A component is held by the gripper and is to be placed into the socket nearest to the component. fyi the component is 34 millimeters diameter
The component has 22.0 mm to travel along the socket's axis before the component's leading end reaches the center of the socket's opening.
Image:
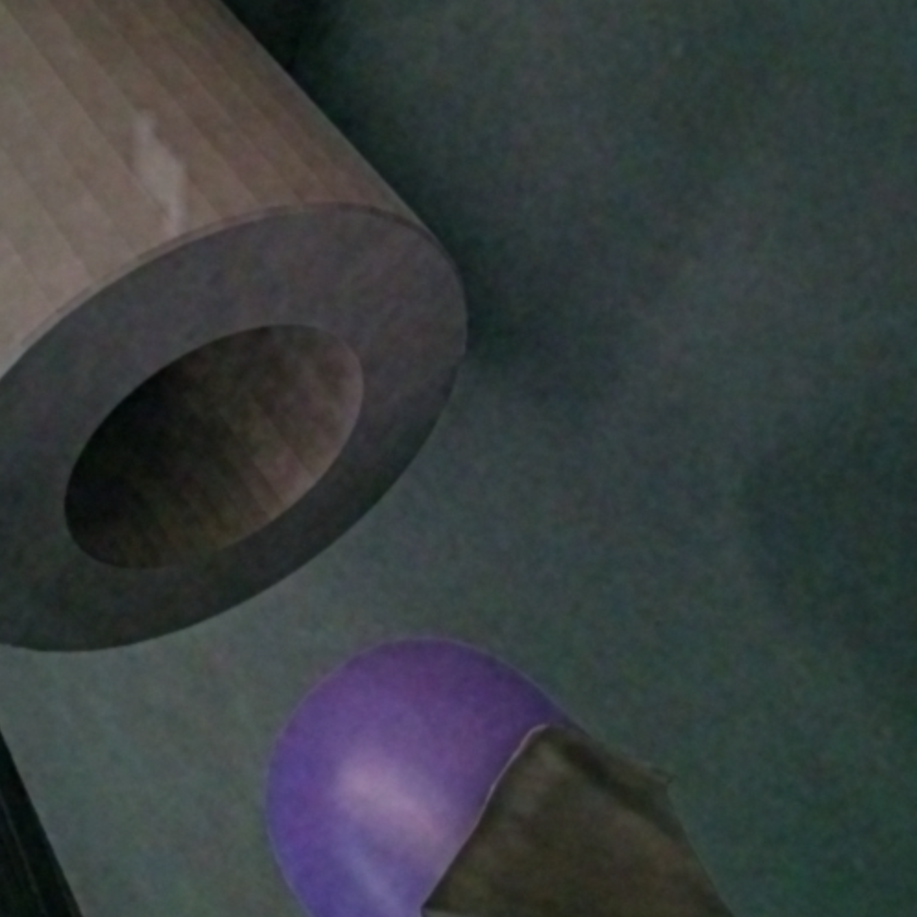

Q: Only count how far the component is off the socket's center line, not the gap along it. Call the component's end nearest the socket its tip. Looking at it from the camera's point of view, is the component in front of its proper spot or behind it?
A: behind
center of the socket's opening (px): [221, 453]
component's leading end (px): [322, 691]
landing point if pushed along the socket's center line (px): [227, 550]

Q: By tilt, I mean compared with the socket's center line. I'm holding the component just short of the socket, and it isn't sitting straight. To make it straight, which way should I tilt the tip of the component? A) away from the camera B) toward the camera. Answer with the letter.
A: A

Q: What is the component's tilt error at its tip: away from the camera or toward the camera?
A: The tip is off by 5° toward the camera.

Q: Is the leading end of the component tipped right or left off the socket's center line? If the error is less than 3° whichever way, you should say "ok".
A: left
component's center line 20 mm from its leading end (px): [447, 820]
